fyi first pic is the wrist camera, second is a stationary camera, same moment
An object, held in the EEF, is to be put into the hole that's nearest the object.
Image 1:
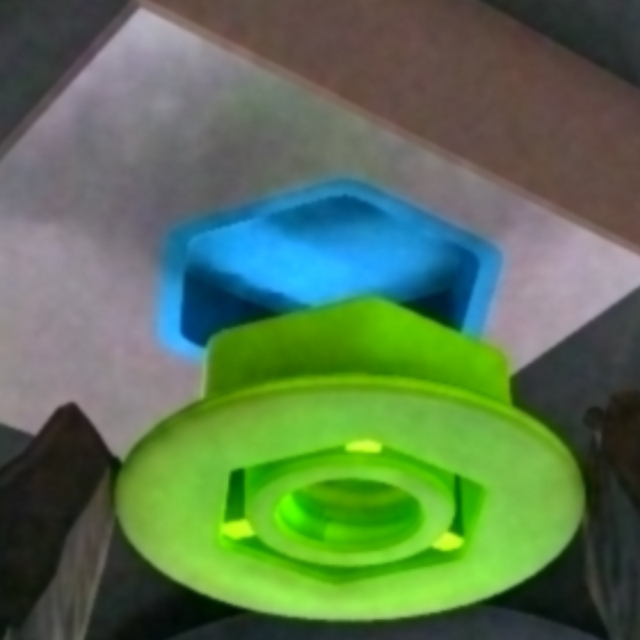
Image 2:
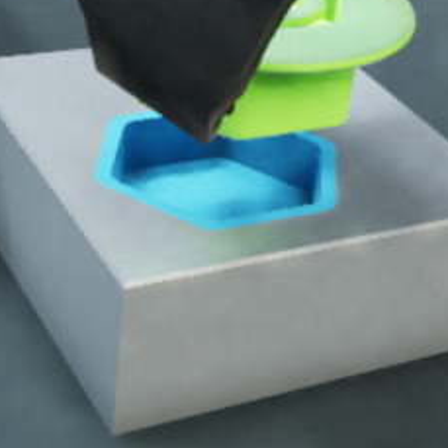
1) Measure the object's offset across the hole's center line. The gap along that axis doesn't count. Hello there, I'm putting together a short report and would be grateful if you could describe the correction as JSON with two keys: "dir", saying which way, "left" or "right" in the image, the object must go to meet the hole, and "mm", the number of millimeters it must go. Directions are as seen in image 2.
{"dir": "left", "mm": 1.7}
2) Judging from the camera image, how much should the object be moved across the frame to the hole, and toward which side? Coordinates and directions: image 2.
1.7 mm toward the left
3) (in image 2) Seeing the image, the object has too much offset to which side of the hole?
The right
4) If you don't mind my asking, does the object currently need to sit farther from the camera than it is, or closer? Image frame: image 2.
farther
